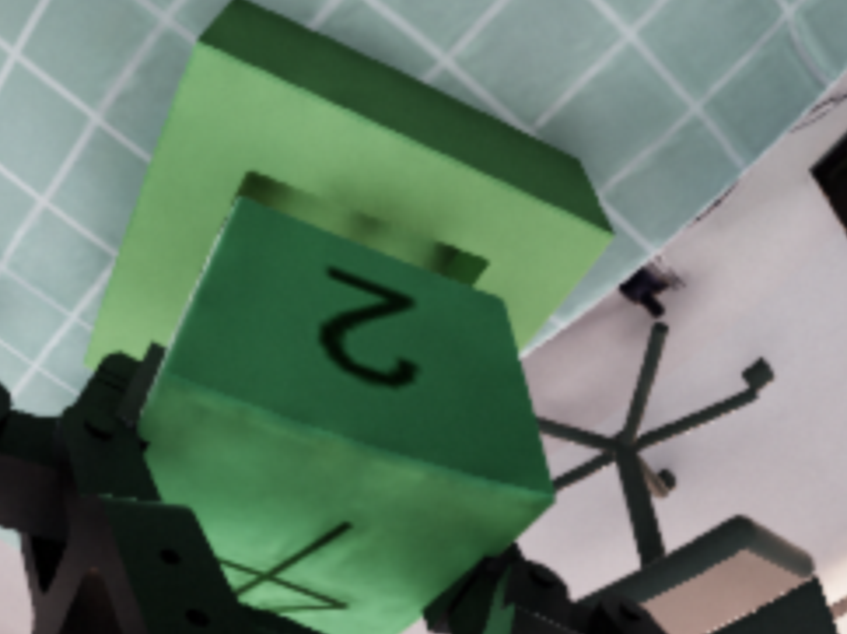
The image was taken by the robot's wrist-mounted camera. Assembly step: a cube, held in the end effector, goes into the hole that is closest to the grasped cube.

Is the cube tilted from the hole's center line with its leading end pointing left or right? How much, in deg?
0°

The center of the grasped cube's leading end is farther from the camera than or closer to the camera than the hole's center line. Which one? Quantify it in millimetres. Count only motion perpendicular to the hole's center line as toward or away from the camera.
closer, 13.5 mm

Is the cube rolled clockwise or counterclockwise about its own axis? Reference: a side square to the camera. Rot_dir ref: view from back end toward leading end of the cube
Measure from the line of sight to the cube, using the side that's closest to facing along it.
clockwise

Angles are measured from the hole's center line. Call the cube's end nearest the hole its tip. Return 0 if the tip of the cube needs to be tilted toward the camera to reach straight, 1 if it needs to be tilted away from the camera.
0

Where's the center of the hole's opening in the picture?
(316, 310)

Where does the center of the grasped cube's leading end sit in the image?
(311, 355)

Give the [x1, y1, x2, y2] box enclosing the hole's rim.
[167, 157, 490, 422]

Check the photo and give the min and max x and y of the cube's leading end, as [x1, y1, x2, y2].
[144, 178, 505, 482]

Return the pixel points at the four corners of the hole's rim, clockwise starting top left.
(252, 157), (490, 261), (365, 422), (167, 345)

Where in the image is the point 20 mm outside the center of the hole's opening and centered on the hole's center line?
(309, 356)

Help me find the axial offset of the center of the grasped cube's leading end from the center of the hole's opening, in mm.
33.0 mm
